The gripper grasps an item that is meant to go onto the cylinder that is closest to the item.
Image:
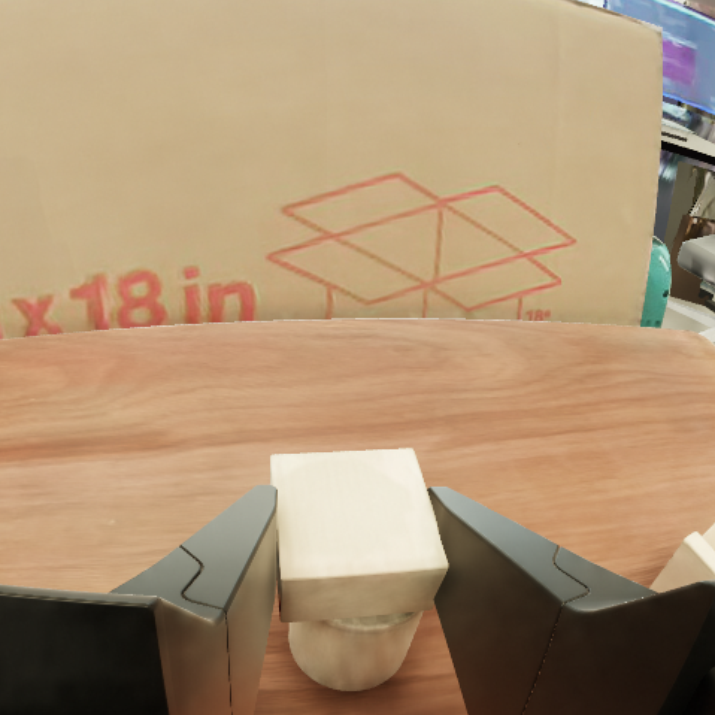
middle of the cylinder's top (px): (364, 565)
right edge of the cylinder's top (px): (434, 578)
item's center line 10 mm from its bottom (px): (352, 523)
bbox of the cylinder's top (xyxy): [292, 512, 434, 627]
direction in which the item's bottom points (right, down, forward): [0.00, 0.72, 0.70]
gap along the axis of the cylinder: 2.1 mm
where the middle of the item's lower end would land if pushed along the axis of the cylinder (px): (346, 561)

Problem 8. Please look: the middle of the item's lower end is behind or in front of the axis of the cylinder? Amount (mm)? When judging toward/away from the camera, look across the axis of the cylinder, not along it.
behind, 0.3 mm

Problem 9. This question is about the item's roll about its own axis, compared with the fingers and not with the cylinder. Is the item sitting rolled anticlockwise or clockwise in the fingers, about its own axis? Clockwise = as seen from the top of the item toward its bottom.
anticlockwise

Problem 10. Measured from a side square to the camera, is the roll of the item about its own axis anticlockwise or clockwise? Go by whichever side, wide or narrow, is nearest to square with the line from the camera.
anticlockwise

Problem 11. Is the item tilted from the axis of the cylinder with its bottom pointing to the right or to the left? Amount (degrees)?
0°

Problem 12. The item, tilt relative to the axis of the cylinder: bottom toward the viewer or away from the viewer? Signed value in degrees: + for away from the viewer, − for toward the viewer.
1
